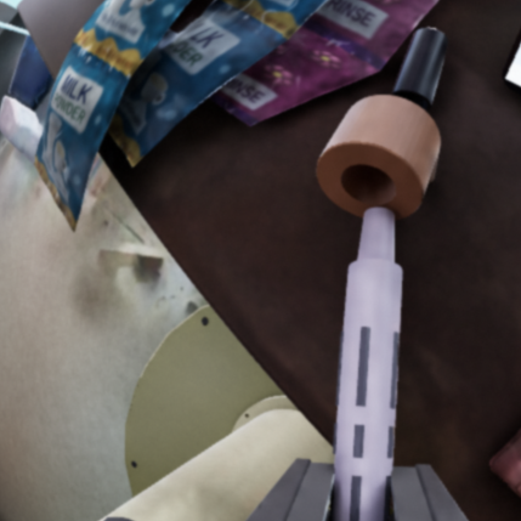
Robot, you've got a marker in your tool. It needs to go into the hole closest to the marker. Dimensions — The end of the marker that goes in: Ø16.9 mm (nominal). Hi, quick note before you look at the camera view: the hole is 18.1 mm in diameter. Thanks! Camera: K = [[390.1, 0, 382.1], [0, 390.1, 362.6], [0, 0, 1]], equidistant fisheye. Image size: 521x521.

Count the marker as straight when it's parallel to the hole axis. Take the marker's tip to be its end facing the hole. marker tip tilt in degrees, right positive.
-15.1
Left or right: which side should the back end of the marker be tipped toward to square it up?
Left
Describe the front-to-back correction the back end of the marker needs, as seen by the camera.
Leaning toward the camera
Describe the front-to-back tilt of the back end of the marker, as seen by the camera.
Leaning away from the camera
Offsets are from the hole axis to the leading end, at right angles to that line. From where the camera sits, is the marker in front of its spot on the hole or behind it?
behind
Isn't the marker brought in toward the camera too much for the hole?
No
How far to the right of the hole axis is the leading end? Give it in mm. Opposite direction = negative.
7.1
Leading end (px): (379, 214)
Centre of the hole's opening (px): (368, 185)
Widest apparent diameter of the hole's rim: 58 px
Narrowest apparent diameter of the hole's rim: 37 px
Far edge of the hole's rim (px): (361, 202)
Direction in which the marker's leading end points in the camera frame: [0.06, -0.99, 0.15]
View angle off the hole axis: 48.5°
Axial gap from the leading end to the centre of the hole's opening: 1.8 mm
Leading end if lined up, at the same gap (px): (366, 189)
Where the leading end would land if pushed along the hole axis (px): (380, 211)
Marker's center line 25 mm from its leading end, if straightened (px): (355, 275)
